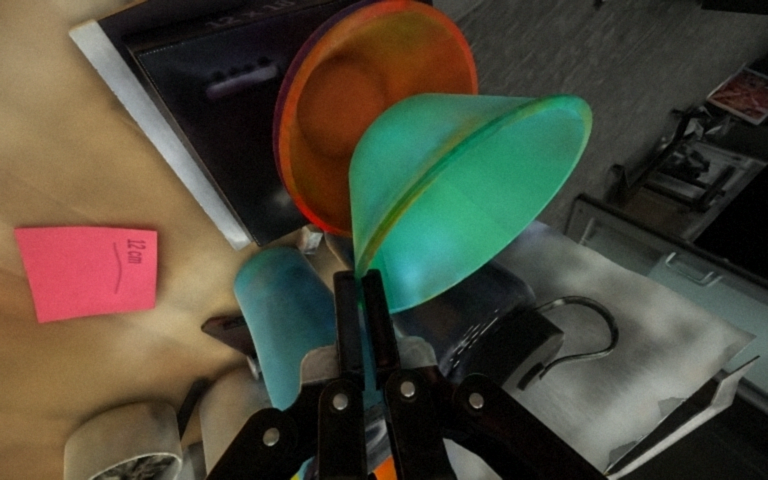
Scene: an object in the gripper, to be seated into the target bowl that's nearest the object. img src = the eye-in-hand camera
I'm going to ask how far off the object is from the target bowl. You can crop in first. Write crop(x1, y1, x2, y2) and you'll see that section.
crop(80, 0, 510, 430)
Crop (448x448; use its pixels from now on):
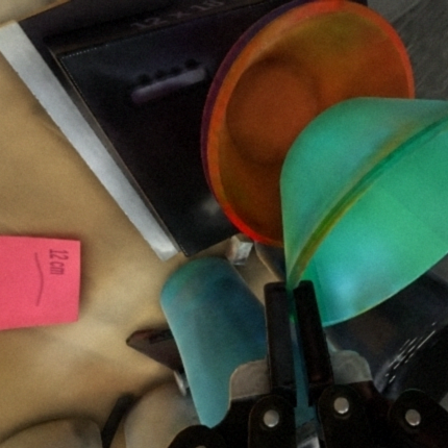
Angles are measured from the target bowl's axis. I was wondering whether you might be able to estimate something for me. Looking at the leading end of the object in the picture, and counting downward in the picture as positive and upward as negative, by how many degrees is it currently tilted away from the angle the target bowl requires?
-12°
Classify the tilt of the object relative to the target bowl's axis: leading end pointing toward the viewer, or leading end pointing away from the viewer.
toward
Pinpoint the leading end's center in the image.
(335, 157)
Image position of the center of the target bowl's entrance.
(326, 146)
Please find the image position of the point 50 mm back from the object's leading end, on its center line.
(402, 228)
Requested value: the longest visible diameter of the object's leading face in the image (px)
134 px
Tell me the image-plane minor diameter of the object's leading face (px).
79 px
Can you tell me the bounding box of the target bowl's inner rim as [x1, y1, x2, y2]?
[218, 13, 408, 241]
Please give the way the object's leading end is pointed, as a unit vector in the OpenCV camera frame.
[-0.54, -0.71, 0.45]
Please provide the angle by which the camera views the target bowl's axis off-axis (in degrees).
41°
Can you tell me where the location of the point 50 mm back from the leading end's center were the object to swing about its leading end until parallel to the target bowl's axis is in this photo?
(409, 204)
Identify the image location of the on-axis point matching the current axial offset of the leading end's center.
(338, 153)
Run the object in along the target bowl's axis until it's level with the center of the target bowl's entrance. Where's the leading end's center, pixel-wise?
(324, 150)
